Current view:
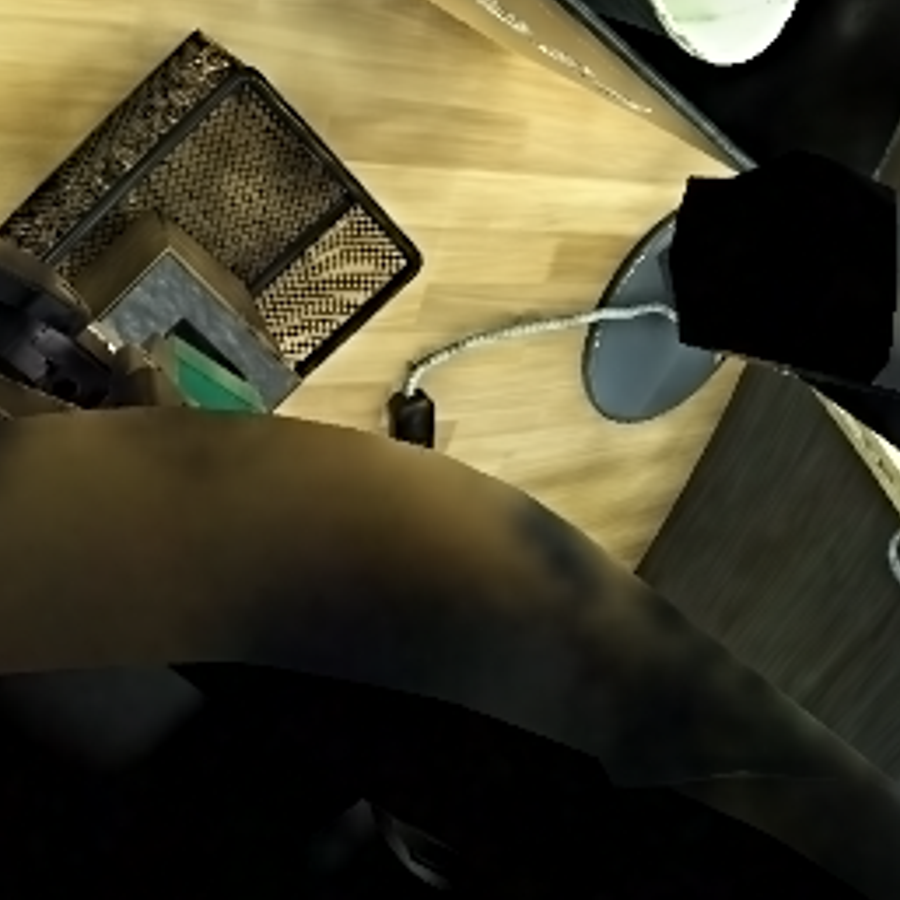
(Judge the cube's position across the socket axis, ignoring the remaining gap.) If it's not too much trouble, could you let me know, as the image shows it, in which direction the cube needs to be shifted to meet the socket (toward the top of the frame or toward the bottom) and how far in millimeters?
Toward the bottom of the frame, 3.9 mm

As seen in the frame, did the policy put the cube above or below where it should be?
Above

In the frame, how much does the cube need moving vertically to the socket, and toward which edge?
3.9 mm, toward the bottom edge

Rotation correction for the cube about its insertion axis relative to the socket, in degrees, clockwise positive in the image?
+10
